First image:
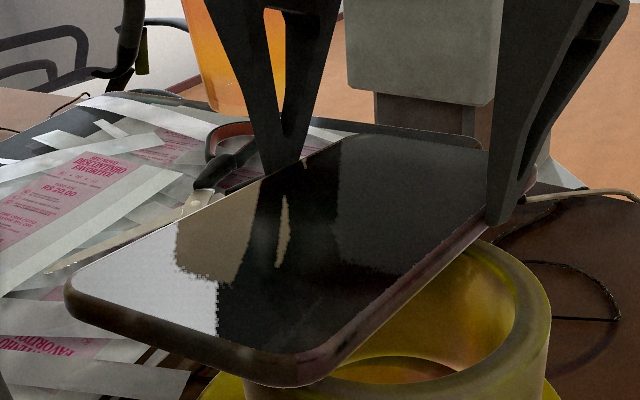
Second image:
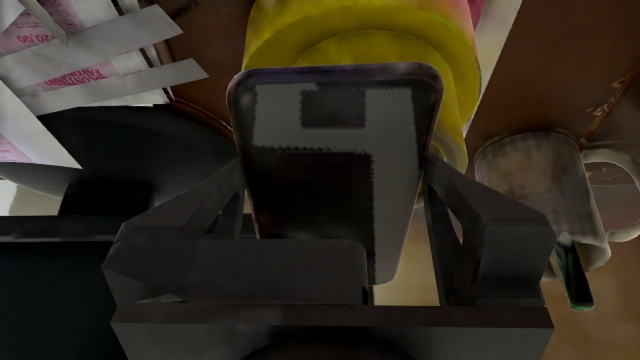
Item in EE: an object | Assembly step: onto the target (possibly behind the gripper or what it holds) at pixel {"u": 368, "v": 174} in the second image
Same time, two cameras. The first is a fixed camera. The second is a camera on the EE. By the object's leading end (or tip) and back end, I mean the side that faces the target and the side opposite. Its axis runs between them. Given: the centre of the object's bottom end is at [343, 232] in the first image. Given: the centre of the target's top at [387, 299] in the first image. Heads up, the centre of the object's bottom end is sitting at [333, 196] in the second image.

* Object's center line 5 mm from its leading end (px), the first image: [343, 217]
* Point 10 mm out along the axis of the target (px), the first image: [386, 271]
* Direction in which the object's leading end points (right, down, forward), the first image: [0.00, 0.93, 0.37]
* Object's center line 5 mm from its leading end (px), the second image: [333, 205]
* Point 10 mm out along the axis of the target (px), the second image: [369, 191]
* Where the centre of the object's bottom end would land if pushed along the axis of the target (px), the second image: [333, 167]
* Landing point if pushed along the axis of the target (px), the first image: [346, 276]
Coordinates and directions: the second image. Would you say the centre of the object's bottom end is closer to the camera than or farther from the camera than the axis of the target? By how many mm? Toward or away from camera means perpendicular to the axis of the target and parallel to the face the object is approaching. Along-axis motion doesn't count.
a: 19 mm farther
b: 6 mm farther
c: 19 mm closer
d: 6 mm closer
d
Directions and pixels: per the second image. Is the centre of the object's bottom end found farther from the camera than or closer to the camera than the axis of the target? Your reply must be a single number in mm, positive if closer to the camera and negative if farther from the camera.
6
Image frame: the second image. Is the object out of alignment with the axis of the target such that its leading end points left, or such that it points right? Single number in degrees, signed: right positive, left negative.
-0.5
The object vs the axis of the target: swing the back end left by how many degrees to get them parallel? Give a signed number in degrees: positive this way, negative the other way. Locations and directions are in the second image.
0.5
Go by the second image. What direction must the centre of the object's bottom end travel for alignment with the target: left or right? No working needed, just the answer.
Right
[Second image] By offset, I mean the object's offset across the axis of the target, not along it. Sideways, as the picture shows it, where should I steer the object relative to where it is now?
Further right
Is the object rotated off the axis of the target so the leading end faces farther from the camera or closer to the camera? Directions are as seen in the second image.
Farther
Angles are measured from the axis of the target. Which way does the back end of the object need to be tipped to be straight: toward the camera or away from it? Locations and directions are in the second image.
The back end needs to be tipped away from the camera.
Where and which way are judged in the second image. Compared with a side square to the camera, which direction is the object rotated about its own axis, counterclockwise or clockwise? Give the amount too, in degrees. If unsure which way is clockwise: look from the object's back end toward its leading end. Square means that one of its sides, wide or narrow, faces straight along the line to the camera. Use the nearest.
0.1° counterclockwise
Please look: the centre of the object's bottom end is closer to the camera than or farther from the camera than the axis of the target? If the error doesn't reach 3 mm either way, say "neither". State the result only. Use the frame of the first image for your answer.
Farther
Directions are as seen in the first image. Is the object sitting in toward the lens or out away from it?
out
